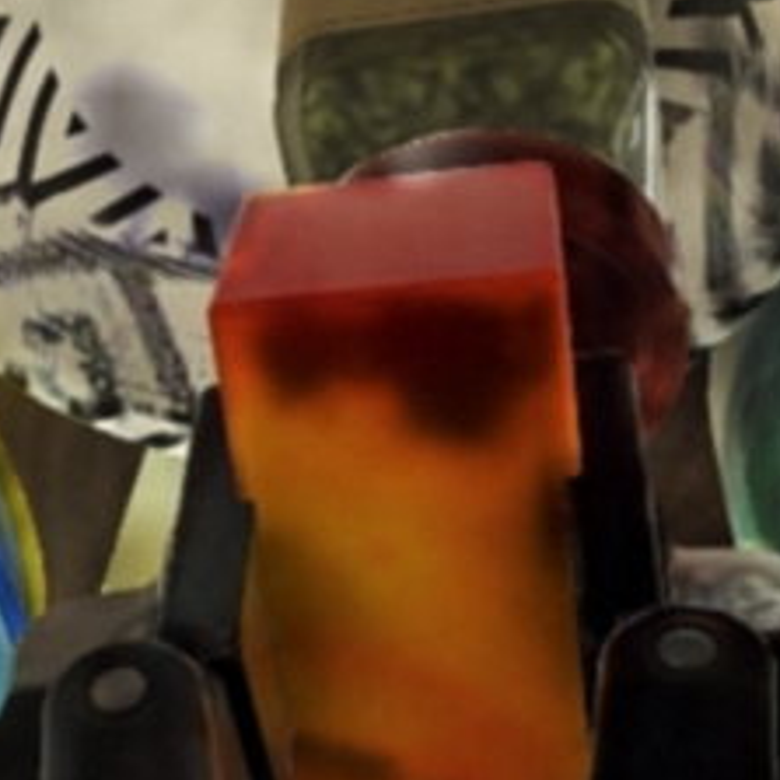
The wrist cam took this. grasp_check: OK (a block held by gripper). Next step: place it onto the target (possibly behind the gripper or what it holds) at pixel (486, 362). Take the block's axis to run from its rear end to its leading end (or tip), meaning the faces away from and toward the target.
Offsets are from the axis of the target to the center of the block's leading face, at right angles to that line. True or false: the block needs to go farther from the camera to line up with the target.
True

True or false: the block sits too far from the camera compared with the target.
False

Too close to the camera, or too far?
Too close.

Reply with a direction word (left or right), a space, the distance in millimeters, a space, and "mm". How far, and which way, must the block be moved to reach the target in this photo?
right 5.8 mm

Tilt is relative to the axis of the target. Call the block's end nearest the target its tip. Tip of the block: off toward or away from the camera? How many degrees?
Away, 16°

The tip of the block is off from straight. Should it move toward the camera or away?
toward

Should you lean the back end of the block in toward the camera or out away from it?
away
